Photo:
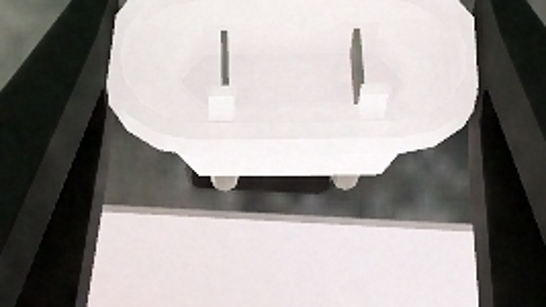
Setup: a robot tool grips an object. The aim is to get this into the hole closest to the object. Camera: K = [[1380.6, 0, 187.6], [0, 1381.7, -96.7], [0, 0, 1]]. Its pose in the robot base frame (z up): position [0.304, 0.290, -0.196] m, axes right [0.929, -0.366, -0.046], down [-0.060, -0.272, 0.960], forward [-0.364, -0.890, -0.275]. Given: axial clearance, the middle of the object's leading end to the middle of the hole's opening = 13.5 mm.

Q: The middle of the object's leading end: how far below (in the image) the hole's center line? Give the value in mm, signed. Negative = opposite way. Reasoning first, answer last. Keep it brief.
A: Leading end at (284, 182), hole at (258, 172)
Gap along the axis ≈ 13.5 mm
Pushed straight in, it lands at (284, 189)
Its miss has a component of 17.2 px down in the image
Scale that way ≈ 6.47 px/mm
Offset = 17.2 / 6.47 = 2.7 mm
Final answer: 2.7
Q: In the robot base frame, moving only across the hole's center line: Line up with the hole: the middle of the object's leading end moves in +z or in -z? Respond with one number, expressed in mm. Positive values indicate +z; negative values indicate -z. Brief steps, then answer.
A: Move right ≈ -4.0 mm, along [0.95, -0.30, -0.05]
Move down in the image ≈ -2.7 mm, along [0.04, -0.01, 1.00]
z: -4.0 × -0.05 + -2.7 × 1.0 = -2.5 mm
Final answer: -2.5
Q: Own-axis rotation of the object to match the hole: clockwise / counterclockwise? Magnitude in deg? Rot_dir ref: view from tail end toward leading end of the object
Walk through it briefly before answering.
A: Across its leading end, its midline runs from (213, 182) to (355, 181)
Matched to the hole, that would run from (213, 178) to (355, 186)
So it's rolled about 4° counterclockwise
Final answer: Clockwise, 4°
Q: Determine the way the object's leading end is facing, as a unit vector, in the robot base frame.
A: [-0.30, -0.89, 0.33]
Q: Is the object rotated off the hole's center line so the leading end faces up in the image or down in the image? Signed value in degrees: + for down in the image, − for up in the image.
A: 19
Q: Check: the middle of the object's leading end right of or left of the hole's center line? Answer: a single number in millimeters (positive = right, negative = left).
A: 4.0
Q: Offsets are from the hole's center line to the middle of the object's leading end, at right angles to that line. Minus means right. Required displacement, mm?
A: 4.0 mm
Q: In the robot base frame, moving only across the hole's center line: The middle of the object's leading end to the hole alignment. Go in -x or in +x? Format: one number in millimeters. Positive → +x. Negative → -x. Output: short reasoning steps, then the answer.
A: Move right ≈ -4.0 mm, along [0.95, -0.30, -0.05]
Move down in the image ≈ -2.7 mm, along [0.04, -0.01, 1.00]
x: -4.0 × 0.95 + -2.7 × 0.04 = -3.9 mm
Final answer: -3.9
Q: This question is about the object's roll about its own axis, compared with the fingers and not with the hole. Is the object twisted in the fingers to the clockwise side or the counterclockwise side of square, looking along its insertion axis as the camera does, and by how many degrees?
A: the counterclockwise side, 4 degrees
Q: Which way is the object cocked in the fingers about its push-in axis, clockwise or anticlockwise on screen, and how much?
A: anticlockwise, 4°
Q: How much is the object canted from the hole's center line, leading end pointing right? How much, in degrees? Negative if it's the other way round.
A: -2
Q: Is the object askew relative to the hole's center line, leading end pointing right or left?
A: Left
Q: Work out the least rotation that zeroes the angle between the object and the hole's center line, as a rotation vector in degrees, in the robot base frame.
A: [18, -6, 1]
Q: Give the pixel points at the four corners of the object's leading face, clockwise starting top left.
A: (213, 170), (354, 168), (356, 194), (213, 195)
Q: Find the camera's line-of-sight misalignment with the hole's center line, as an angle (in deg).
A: 5°
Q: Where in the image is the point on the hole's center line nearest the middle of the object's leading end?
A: (256, 164)
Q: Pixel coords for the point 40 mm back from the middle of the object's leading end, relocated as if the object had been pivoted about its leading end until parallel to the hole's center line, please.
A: (283, 153)
